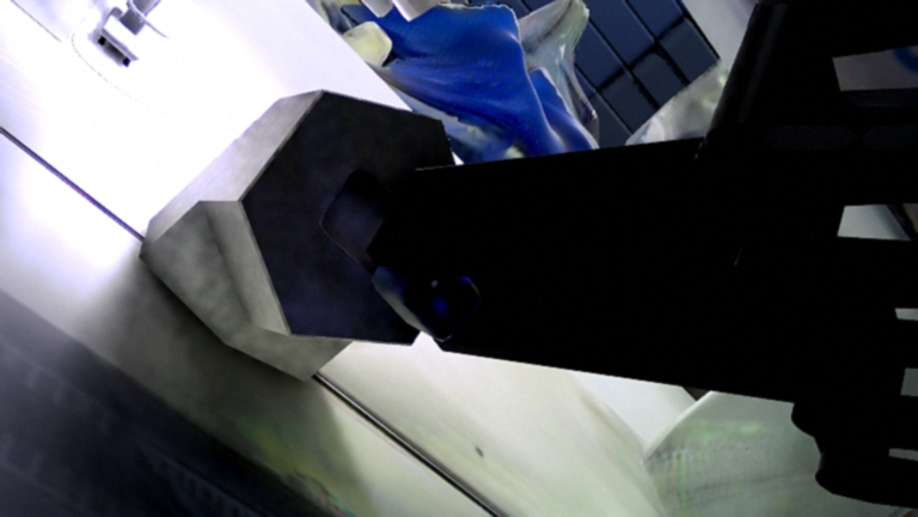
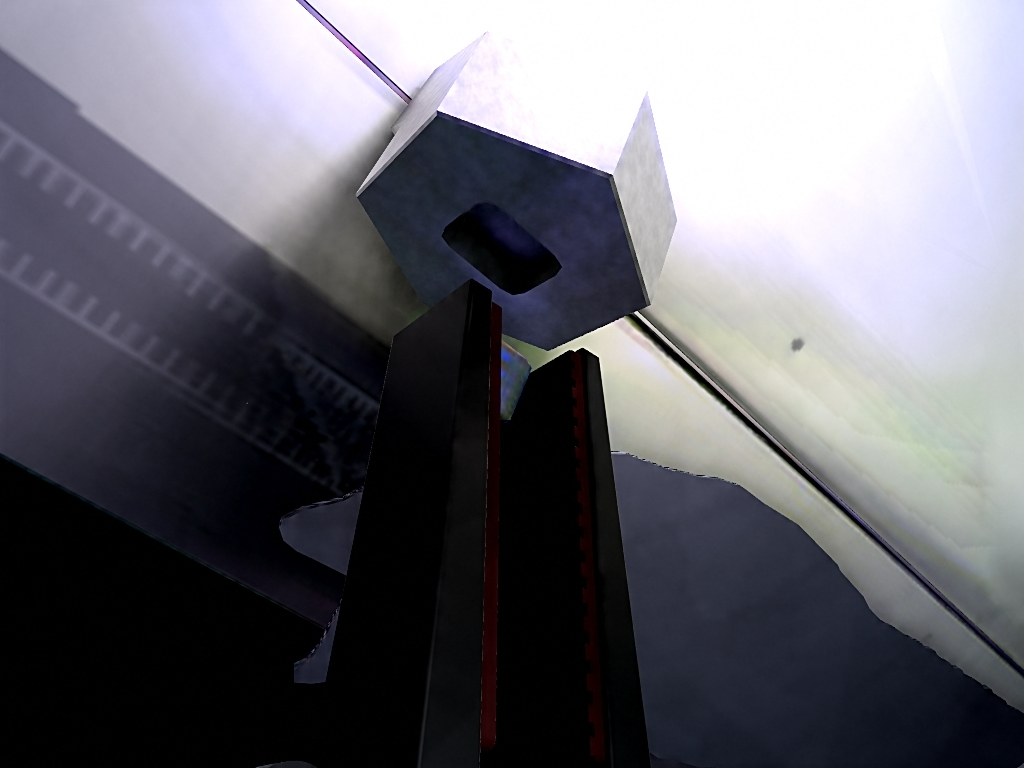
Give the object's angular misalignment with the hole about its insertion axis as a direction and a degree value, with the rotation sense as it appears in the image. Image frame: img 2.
clockwise 5 deg
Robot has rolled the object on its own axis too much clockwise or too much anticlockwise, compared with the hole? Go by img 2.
clockwise
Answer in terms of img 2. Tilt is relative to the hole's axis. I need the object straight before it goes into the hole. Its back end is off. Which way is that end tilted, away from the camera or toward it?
Away from the camera.
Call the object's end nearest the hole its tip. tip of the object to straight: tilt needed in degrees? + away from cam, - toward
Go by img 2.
+9°
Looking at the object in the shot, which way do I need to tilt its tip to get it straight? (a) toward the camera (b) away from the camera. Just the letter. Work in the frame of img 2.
b
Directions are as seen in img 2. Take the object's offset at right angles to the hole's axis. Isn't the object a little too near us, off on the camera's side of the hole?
No
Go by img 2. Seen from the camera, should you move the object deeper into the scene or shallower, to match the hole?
Shallower
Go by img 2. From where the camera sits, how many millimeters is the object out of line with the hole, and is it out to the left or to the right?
5.4 mm, to the right
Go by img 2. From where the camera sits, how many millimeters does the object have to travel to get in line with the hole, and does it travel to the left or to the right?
5.4 mm, to the left
